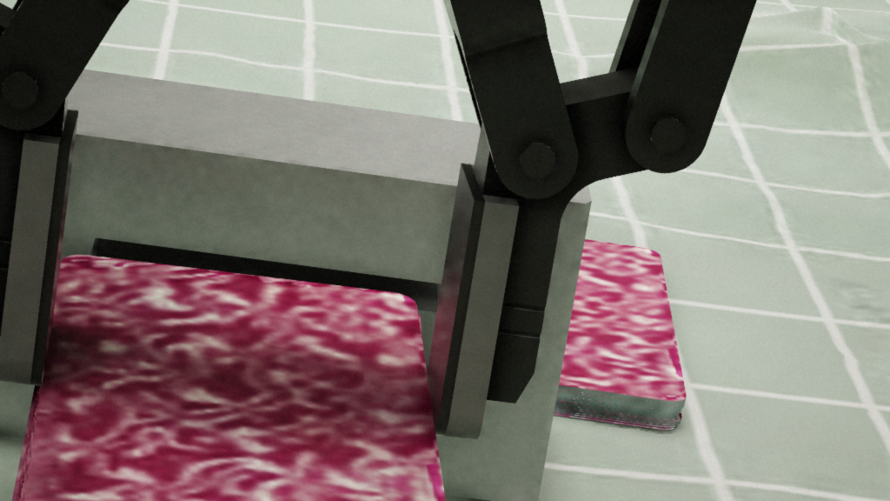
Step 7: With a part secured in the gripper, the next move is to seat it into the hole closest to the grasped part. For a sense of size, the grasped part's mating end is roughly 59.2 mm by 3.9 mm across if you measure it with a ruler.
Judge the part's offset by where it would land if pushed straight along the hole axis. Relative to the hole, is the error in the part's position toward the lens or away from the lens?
Toward the lens
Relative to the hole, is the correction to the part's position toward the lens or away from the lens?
Away from the lens
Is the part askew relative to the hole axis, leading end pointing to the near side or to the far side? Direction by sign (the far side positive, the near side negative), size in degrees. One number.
-3
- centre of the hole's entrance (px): [268, 275]
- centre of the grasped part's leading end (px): [241, 284]
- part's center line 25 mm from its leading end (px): [239, 349]
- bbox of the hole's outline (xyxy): [89, 237, 445, 312]
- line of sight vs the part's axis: 24°
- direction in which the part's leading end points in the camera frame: [-0.06, -0.40, 0.92]
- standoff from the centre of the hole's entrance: 15.7 mm
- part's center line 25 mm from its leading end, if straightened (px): [232, 340]
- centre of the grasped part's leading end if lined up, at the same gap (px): [264, 308]
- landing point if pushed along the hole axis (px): [245, 251]
